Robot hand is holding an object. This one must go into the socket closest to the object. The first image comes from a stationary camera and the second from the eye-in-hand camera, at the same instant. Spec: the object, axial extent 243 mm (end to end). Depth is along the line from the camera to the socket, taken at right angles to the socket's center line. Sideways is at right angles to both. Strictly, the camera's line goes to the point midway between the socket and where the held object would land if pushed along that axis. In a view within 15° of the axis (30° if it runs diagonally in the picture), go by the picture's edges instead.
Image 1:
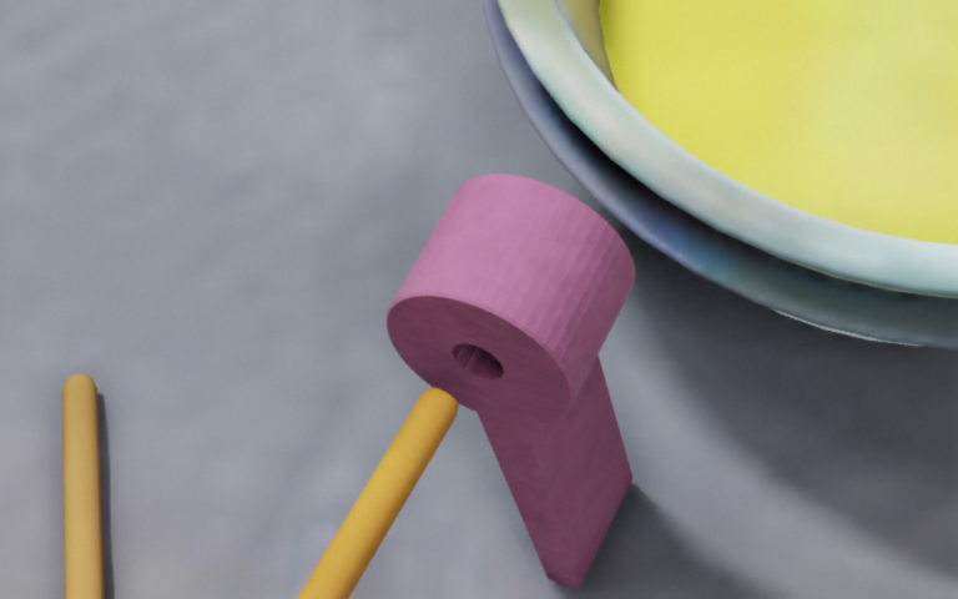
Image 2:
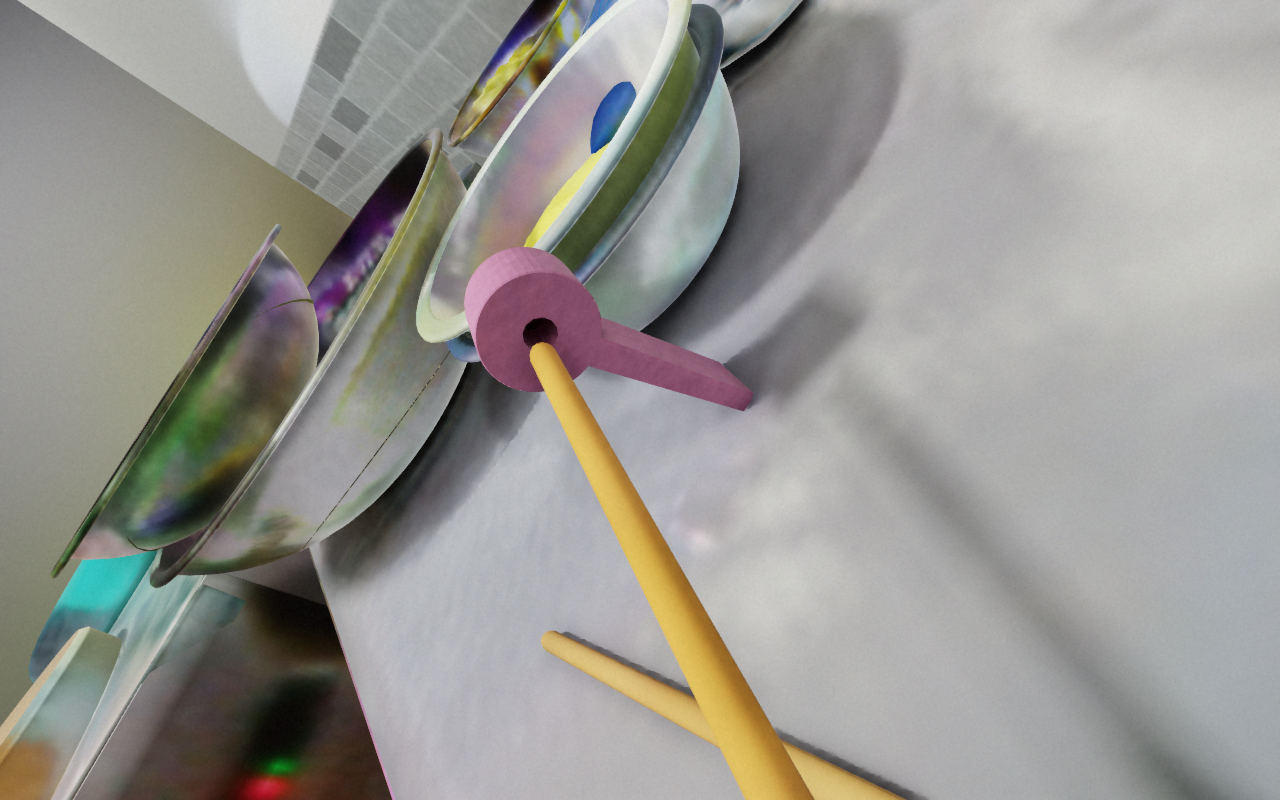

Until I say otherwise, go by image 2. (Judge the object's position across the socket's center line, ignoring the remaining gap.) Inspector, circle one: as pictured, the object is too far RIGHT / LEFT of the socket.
Left

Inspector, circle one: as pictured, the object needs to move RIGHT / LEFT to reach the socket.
Right

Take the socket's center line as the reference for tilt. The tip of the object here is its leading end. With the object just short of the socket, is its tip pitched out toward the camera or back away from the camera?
Out toward the camera

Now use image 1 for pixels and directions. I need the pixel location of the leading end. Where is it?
(444, 396)

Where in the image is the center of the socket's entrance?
(477, 361)

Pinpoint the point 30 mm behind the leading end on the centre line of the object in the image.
(346, 558)

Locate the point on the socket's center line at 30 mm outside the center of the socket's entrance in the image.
(394, 515)

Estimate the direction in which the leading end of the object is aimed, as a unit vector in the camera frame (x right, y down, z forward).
[0.49, -0.80, 0.34]

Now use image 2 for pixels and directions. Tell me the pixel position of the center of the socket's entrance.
(540, 334)

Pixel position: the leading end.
(540, 351)

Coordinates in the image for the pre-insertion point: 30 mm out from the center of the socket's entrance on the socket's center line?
(567, 382)

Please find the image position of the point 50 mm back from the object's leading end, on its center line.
(611, 484)

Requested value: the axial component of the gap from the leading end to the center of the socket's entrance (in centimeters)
0.84 cm

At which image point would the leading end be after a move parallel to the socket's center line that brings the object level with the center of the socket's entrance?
(534, 339)

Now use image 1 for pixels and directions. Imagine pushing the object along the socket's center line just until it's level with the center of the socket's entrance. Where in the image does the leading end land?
(466, 355)

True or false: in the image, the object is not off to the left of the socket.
False

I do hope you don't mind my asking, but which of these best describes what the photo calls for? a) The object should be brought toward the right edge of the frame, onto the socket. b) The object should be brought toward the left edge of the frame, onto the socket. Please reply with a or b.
a
